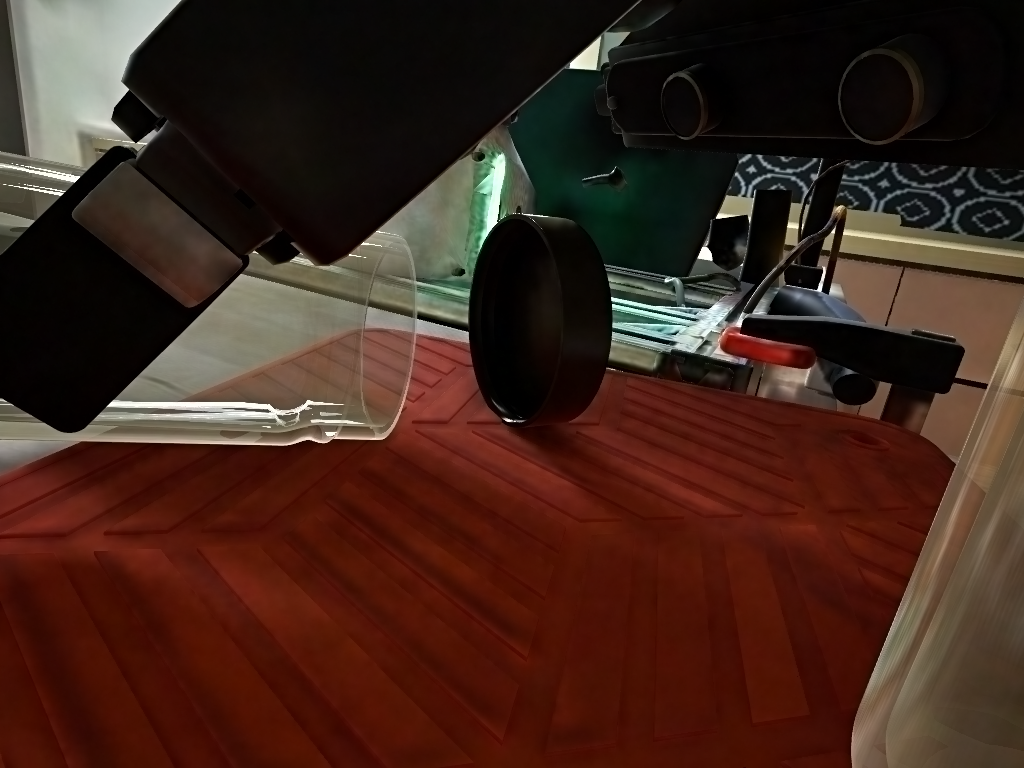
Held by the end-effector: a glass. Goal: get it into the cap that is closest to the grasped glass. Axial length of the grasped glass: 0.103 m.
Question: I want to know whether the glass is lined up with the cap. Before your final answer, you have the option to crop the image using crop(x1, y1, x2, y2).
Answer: crop(60, 0, 650, 590)
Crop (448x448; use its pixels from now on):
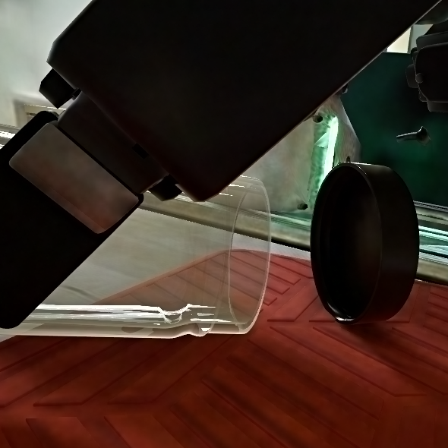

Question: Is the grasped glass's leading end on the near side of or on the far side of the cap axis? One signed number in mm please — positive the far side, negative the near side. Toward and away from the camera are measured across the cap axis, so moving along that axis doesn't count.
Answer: +1.0

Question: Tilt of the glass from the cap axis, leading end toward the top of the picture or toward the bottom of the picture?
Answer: Down

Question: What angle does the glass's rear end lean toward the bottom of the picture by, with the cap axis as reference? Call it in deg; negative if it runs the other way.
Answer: -7

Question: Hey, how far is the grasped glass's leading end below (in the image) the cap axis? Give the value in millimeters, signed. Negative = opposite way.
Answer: +3.3

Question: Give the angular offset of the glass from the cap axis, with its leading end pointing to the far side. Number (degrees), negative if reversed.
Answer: 0

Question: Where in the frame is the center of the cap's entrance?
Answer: (340, 245)

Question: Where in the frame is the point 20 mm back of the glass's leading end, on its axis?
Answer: (173, 249)

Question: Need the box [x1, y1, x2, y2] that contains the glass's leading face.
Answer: [227, 179, 271, 333]

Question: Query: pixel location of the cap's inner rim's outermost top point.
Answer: (340, 166)

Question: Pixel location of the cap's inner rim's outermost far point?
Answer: (310, 245)

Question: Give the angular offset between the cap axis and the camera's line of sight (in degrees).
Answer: 63°

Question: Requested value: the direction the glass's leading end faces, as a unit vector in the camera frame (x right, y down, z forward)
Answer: [0.89, 0.07, 0.46]

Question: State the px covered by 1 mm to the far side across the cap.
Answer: 1.4

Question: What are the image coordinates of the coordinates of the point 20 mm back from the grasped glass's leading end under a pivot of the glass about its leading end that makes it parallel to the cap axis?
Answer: (173, 257)

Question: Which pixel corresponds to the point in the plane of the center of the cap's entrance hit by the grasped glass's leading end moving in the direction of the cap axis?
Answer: (339, 255)
